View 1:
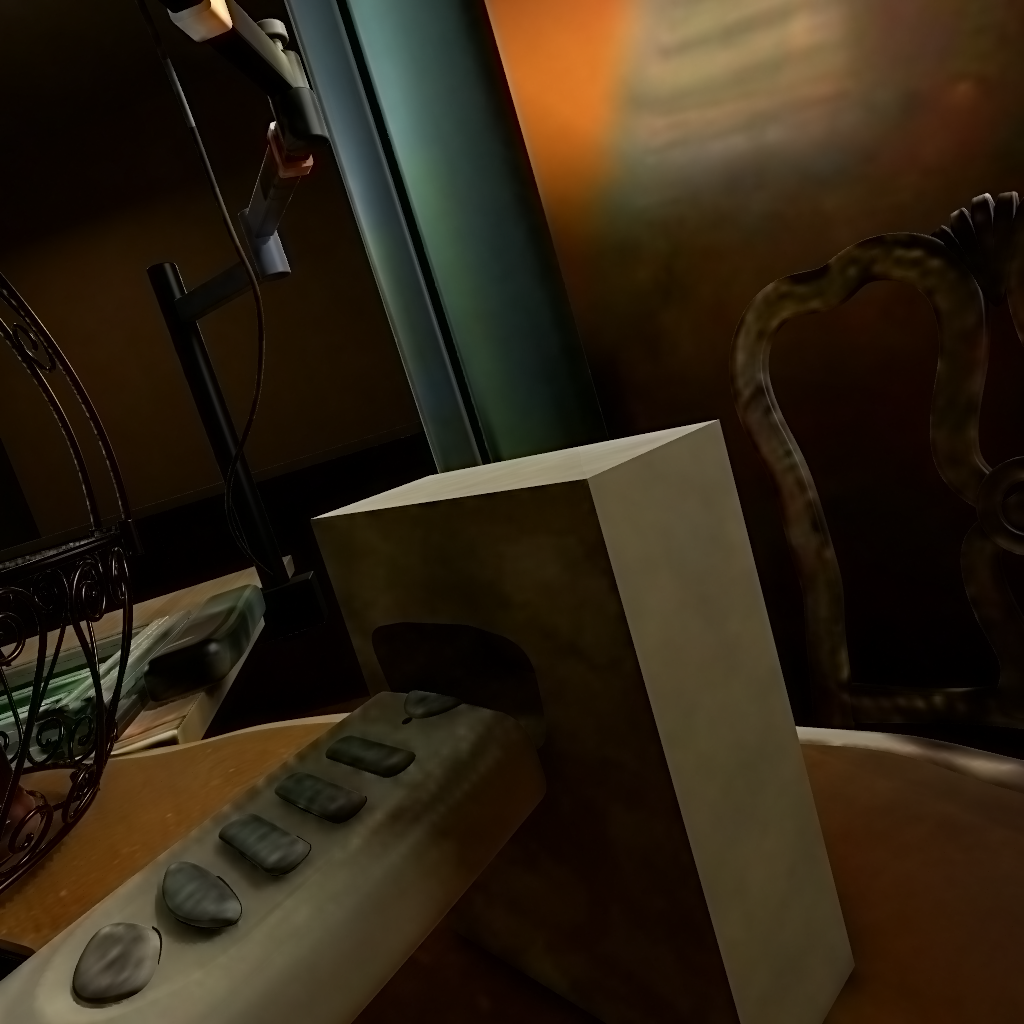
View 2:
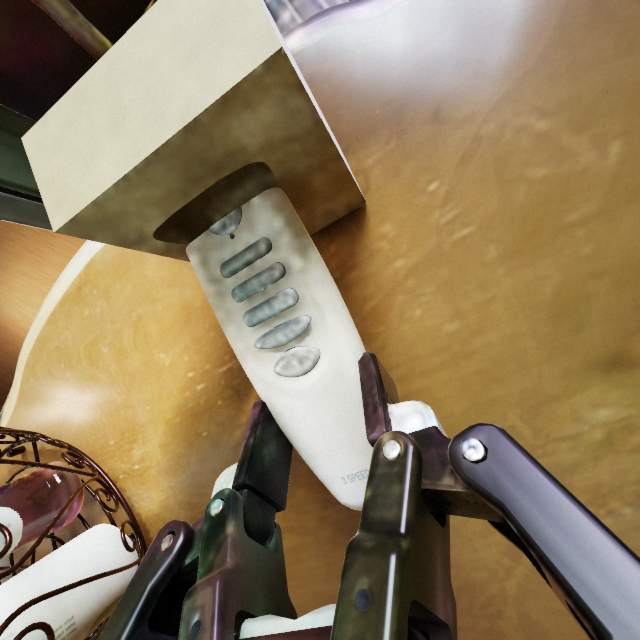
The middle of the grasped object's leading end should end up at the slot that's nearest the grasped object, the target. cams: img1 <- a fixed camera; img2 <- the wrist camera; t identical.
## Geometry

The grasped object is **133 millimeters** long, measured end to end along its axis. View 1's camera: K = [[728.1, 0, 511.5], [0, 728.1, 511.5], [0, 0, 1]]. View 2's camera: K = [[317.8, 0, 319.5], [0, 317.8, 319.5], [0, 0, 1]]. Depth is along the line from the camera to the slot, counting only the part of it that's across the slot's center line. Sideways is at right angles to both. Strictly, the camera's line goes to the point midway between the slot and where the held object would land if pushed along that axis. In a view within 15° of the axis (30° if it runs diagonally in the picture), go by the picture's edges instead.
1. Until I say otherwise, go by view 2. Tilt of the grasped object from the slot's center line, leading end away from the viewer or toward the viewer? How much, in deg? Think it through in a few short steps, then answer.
If it were straight, the grasped object would be seen about 62° from end-on
It's seen about 69° from end-on
Its back end leans 69 - 62 = 7° away from the viewer, so its leading end points toward the viewer
=> 7° toward

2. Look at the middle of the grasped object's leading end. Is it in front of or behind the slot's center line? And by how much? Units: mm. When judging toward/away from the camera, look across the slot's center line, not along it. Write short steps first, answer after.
View 2: leading end at (235, 220), slot at (217, 209)
View 1: leading end at (460, 736), slot at (451, 683)
Let g be the gap along the axis, d the offset away from view 2's camera, and s the offset to the right in view 2
s ≈ 4.8 mm
In view 2 it looks 6.2 mm out along the axis: 0.86 g + 0.51 d - 0.01 s = 6.2
In view 1 it looks 9.6 mm across the axis (down is positive): 0.66 d + 0.75 s = 9.6
Solving: g = 1.9 mm, d = 9.1 mm
=> 9.1 mm behind

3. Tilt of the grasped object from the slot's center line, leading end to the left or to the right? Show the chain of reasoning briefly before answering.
Leading end at (235, 220)
50 mm back along its center line: (291, 327)
If it were straight, that would be at (282, 331)
The difference has a component of 10.4 px to the right
At about 2.48 px/mm, that's 10.4 / 2.48 = 4.2 mm
Its back end leans asin(4.2 / 50) = 5° that way, so its leading end points to the left
=> Left

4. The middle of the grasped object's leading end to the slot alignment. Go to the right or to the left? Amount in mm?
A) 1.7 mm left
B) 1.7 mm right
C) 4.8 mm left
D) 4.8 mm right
C

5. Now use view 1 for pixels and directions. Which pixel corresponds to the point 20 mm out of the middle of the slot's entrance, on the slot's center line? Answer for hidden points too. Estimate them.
(365, 736)

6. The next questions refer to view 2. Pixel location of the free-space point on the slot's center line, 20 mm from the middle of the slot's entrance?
(237, 255)

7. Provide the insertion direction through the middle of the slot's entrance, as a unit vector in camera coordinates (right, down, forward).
[-0.40, -0.91, 0.12]

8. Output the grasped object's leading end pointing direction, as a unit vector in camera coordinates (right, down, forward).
[-0.46, -0.89, -0.02]

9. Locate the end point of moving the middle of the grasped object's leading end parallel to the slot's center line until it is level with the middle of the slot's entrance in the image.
(233, 216)

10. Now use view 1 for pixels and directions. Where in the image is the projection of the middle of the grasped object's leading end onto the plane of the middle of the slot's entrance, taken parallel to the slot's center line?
(467, 731)
